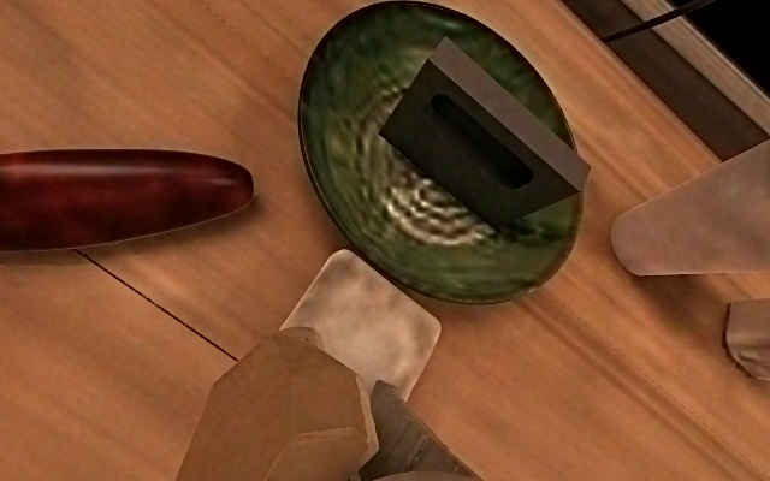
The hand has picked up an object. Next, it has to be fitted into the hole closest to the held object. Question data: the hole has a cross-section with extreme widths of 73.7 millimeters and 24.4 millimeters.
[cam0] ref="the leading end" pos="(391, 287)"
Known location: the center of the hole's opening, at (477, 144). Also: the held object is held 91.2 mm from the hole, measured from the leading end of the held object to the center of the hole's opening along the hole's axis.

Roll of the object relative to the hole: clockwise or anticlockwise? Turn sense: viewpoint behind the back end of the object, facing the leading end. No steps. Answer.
clockwise

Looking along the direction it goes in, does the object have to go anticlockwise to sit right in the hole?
Yes

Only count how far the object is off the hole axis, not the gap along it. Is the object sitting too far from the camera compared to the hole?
Yes

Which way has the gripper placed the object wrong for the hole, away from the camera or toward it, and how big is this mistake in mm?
Away from the camera, 26.9 mm.
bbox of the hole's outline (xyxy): [423, 93, 533, 189]
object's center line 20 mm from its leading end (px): (371, 319)
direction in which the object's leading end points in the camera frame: [0.50, -0.76, 0.40]
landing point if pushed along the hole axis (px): (461, 171)
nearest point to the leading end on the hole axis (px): (401, 271)
